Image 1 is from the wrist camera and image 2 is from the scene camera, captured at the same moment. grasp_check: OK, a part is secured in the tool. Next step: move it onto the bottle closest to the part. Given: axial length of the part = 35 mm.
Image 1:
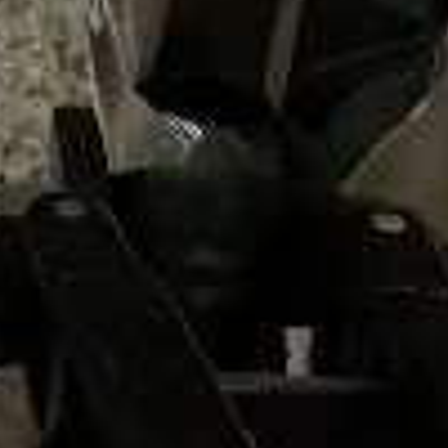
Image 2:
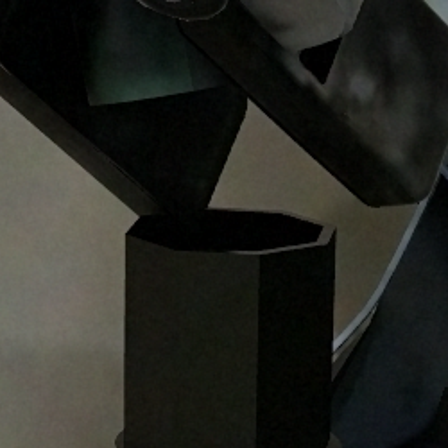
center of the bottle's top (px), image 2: (232, 229)
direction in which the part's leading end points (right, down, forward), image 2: [0.18, 0.97, 0.14]
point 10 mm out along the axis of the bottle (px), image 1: (192, 153)
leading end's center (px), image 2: (220, 81)
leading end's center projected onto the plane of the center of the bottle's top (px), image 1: (204, 94)
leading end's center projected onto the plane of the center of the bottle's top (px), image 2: (218, 235)
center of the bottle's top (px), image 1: (204, 101)
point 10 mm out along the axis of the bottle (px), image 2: (233, 146)
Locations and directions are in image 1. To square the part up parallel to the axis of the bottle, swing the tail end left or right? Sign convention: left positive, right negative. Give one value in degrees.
13
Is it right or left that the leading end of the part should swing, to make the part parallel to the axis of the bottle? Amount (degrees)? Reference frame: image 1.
right, 13°
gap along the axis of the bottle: 18 mm
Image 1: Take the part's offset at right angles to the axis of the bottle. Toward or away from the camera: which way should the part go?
Away from the camera
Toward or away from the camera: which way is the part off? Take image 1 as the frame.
Toward the camera
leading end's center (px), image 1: (182, 192)
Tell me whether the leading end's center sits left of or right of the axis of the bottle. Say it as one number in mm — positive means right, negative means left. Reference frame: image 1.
0
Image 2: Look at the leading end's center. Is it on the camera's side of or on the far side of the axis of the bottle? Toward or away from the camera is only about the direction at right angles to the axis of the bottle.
camera's side
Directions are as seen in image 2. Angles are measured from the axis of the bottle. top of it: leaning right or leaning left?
left
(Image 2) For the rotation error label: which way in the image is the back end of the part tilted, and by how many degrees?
Left, 11°
